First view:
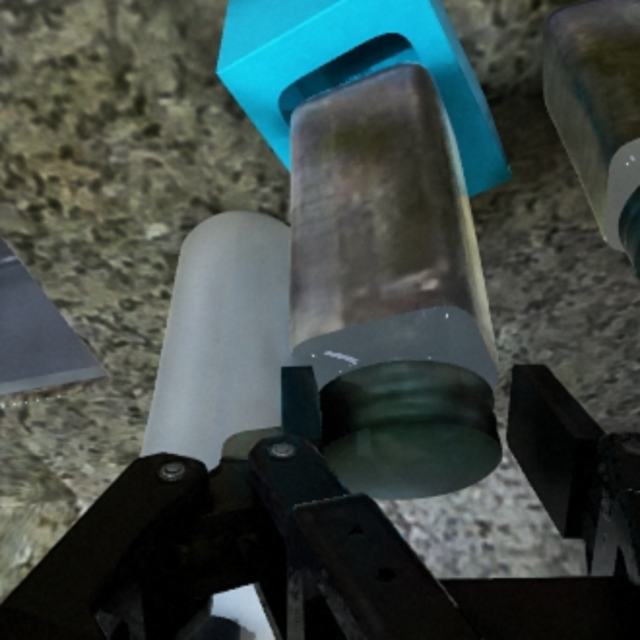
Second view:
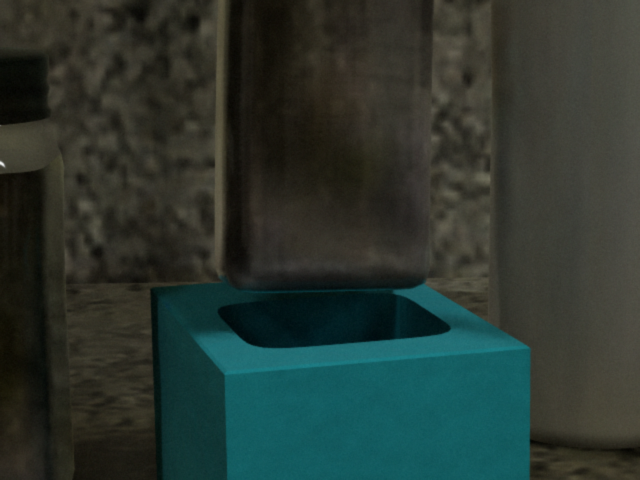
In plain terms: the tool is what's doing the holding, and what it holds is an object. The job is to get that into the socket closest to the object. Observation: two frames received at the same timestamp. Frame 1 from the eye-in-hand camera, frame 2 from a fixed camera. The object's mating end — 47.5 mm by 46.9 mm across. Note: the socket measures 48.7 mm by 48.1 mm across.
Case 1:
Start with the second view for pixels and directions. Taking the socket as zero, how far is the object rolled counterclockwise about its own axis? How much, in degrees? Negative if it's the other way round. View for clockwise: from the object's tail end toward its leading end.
-6
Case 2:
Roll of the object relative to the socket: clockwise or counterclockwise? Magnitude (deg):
6 degrees clockwise
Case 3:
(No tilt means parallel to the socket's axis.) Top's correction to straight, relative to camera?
7° toward the camera.
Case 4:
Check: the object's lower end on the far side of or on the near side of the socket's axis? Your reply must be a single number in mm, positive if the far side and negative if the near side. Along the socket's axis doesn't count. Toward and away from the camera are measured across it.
0
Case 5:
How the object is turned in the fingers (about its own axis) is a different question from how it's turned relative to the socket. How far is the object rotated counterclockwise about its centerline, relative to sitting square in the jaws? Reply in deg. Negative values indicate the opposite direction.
26
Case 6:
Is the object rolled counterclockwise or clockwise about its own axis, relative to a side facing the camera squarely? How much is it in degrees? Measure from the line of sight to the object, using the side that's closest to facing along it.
9 degrees counterclockwise
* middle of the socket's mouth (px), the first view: [365, 117]
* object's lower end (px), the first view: [375, 130]
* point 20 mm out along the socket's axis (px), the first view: [369, 151]
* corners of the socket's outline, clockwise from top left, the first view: [266, 95], [401, 21], [460, 138], [336, 195]
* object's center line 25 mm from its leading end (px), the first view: [382, 184]
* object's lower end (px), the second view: [319, 284]
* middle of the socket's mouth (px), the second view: [330, 318]
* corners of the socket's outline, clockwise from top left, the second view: [208, 305], [397, 290], [464, 333], [253, 351]
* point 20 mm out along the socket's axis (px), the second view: [329, 235]
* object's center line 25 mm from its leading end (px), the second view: [318, 177]
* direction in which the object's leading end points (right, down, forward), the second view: [0.01, 1.00, 0.05]
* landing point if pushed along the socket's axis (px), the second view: [319, 318]
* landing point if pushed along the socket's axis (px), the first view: [373, 116]
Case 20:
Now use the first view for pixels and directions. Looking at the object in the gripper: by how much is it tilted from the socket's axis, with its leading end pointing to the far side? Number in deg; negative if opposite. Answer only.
-7
